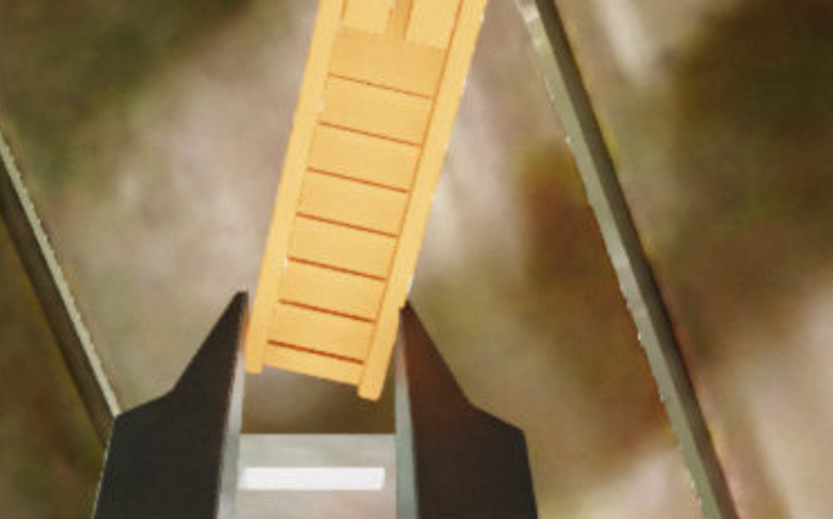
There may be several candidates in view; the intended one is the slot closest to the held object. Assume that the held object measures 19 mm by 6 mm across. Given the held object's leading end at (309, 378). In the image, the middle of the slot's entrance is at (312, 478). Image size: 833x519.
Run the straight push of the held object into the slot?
No. Swing the held object's rear end 15° left and 4° away from the camera, pivoting on its leading end. Twist it 4° clockwise, as seen from its rear end. Shift the held object 2.1 mm towards the camera. Then slide it straight in.

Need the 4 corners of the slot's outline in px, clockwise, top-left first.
(244, 467), (385, 467), (382, 489), (237, 488)

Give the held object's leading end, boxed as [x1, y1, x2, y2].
[237, 354, 378, 402]

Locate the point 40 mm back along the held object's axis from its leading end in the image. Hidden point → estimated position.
(381, 86)

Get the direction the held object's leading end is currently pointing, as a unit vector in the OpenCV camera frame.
[-0.22, 0.89, 0.40]

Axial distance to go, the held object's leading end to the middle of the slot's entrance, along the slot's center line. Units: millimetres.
13.9 mm

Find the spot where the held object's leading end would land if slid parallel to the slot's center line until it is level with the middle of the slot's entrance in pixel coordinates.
(314, 471)
